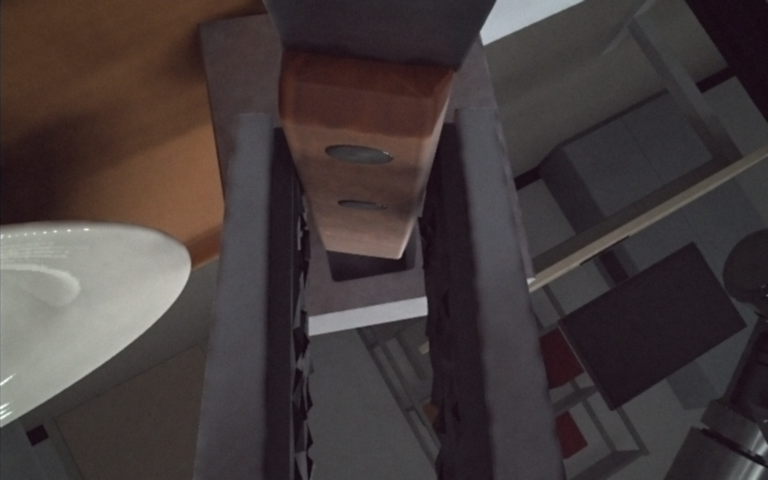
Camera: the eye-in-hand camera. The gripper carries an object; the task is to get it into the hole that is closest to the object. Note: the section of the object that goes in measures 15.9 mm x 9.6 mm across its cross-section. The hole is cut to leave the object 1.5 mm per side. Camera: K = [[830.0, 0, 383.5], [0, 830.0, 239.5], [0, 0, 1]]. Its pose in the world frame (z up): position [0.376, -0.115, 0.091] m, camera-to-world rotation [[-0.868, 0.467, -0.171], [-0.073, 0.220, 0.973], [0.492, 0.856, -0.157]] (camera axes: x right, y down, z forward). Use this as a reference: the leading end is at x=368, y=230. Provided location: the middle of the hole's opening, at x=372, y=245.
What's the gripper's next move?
Swing the object's back end 3° right and 6° toward the top of the picture, pivoting on its leading end. Roll it 17° counterclockwise, as seen from its back end. Move the object 2 mm right. Then guide it straight in.

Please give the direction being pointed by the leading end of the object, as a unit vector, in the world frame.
[-0.10, 0.99, -0.06]

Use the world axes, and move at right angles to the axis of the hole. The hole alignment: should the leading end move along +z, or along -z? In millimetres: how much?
0 mm

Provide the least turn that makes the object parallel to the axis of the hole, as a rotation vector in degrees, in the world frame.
[4, 0, -6]

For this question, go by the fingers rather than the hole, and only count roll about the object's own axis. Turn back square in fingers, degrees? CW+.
-9°

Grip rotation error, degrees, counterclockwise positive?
-9°

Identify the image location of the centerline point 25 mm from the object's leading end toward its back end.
x=368, y=210

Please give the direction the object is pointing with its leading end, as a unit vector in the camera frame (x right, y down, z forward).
[-0.02, 0.12, 0.99]

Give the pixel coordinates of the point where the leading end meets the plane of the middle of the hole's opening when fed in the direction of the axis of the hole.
x=364, y=247
